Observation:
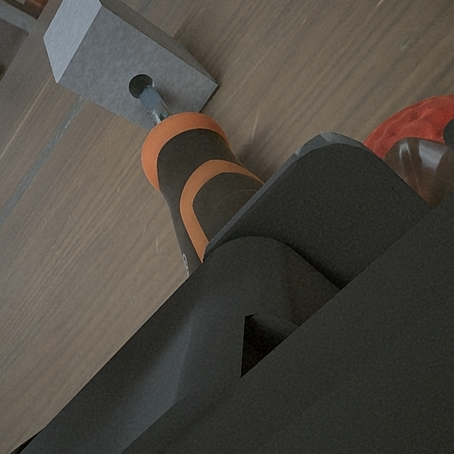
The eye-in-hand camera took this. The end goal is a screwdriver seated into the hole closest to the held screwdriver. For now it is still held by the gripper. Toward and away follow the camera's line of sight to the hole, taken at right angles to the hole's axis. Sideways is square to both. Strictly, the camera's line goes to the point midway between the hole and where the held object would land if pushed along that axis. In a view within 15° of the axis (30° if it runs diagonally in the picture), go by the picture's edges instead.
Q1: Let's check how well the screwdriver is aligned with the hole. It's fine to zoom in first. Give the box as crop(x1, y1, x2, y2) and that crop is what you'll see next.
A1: crop(80, 50, 180, 150)
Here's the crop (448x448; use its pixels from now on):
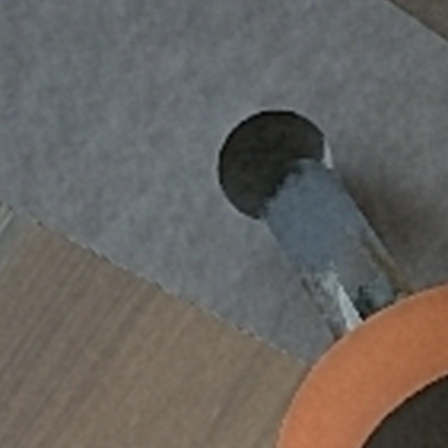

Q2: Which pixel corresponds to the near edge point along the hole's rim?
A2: (245, 118)

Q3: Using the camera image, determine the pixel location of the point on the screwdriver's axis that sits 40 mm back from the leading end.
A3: (427, 398)

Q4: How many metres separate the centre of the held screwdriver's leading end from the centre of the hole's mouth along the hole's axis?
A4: 0.0014 m

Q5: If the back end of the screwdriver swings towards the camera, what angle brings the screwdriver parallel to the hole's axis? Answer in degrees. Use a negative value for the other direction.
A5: 1.6

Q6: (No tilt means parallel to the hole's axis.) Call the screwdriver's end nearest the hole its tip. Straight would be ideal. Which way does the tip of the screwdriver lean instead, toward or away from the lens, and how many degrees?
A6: Toward the lens, 1.6°

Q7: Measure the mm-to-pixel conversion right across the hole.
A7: 10.2

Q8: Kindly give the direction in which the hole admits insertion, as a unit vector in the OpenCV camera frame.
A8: [-0.37, -0.61, 0.70]

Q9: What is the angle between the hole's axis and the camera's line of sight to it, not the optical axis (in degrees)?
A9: 25.9°

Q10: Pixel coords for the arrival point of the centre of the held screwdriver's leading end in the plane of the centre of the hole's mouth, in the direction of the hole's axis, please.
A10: (297, 192)

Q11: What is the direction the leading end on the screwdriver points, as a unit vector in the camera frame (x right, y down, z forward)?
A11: [-0.39, -0.63, 0.68]

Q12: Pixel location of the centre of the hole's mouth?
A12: (275, 166)

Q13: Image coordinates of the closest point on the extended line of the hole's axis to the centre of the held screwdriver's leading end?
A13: (278, 172)

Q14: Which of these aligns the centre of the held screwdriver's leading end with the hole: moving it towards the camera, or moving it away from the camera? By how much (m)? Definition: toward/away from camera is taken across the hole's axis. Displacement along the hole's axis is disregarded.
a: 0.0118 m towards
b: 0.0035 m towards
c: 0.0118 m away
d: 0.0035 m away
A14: b

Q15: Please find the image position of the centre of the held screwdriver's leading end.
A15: (300, 198)
